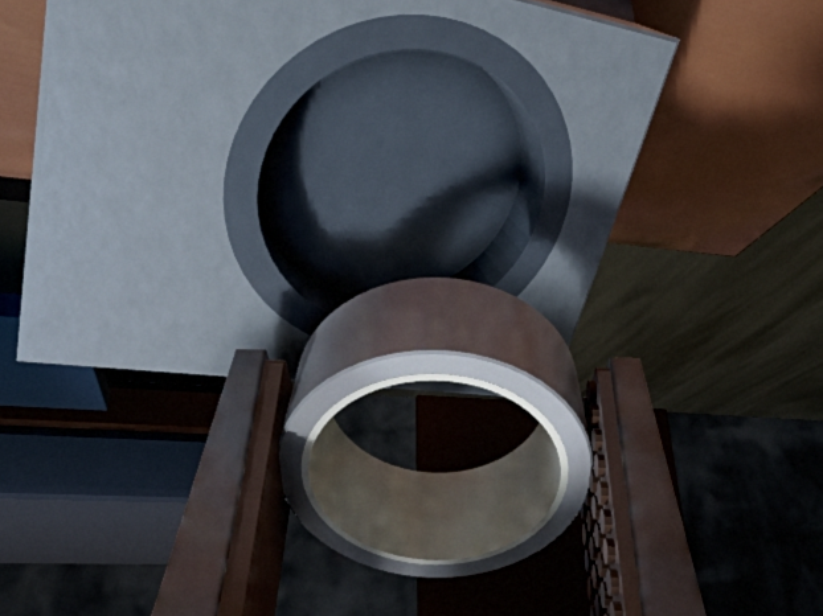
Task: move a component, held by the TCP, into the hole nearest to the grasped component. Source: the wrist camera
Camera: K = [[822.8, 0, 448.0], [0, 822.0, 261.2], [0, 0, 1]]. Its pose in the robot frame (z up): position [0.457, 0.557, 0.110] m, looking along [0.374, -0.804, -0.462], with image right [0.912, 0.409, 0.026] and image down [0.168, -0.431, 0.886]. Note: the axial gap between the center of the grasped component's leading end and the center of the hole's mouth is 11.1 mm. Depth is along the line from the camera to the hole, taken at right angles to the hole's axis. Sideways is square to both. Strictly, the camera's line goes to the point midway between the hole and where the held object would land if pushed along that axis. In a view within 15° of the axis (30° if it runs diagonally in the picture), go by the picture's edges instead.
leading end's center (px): (437, 393)
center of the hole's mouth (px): (407, 198)
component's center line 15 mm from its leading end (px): (435, 460)
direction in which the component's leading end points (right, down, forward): [0.01, -0.53, 0.85]
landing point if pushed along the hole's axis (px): (420, 358)
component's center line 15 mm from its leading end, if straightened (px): (464, 450)
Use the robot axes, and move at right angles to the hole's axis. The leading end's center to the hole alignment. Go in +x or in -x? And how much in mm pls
-x, 11.1 mm
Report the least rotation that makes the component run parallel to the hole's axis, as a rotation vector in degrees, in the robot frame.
[-11, 11, -9]
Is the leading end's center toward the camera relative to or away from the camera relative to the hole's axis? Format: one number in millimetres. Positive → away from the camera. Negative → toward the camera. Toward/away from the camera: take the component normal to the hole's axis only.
28.4
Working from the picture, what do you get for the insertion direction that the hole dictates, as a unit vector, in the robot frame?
[0.00, -0.63, -0.78]
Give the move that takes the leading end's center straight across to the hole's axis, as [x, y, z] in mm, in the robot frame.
[-11.1, 22.0, -17.7]
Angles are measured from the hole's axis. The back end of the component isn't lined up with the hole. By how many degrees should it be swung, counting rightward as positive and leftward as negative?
+18°
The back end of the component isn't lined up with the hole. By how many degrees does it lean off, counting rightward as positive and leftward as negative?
-18°
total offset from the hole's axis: 30.4 mm
